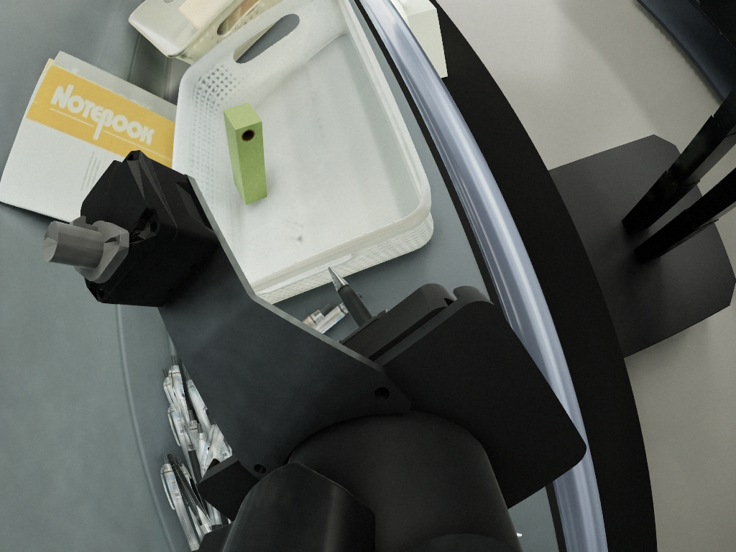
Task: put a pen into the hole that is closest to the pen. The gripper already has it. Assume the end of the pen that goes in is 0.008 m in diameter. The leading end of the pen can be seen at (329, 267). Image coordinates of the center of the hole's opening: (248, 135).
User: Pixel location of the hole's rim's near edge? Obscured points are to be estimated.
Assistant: (245, 131)

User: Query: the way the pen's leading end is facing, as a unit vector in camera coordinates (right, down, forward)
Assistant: [-0.55, -0.77, 0.33]

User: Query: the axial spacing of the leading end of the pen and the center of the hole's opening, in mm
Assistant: 124.2 mm

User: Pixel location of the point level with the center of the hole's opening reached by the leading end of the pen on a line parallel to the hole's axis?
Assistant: (245, 139)

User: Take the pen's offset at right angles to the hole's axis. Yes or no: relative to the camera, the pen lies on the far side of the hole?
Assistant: Yes

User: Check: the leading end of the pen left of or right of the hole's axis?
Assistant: Left

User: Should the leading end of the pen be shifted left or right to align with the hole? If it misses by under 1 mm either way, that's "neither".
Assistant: Right

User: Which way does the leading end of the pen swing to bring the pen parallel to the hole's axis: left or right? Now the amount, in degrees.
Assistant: 0.0°

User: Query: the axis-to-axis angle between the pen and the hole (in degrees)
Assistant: 1.0°
